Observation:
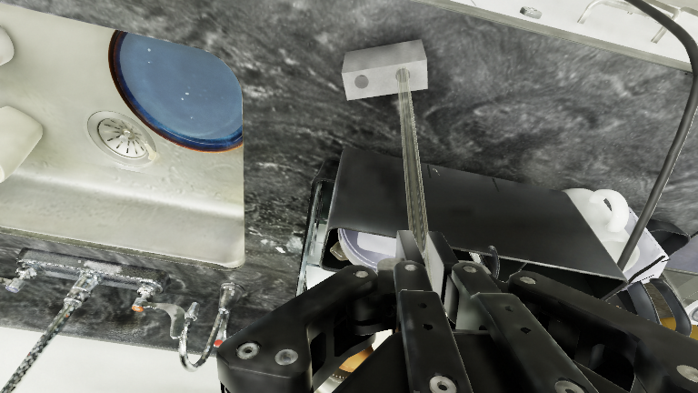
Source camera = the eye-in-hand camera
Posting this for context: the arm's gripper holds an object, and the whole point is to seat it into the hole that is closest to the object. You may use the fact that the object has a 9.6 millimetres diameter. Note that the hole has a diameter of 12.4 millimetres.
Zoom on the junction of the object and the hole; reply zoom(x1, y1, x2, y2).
zoom(350, 10, 450, 110)
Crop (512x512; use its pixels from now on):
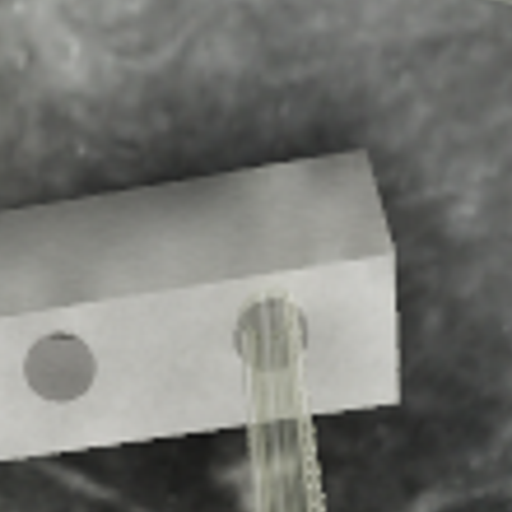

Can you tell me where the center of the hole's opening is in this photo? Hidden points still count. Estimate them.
(271, 335)

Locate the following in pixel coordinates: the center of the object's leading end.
(268, 312)

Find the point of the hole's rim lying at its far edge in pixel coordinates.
(275, 370)

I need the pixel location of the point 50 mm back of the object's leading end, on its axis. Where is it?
(285, 483)

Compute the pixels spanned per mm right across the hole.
6.2

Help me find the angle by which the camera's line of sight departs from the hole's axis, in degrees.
24°

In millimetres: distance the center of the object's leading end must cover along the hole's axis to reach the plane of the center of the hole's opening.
2.0 mm

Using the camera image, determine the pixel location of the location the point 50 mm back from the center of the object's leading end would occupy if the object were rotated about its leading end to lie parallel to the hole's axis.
(286, 456)

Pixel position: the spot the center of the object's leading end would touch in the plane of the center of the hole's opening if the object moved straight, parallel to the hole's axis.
(267, 308)

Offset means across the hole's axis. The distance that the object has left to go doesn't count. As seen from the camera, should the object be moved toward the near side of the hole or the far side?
far

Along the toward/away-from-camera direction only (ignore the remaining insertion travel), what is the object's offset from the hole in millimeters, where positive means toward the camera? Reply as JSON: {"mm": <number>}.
{"mm": 4.7}

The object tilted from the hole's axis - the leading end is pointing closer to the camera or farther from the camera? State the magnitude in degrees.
closer, 5°

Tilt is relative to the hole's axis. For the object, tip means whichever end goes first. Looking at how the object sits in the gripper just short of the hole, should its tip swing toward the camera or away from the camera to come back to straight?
Its tip should swing 5° away from the camera.

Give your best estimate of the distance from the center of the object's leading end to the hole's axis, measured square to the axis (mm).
4.7 mm
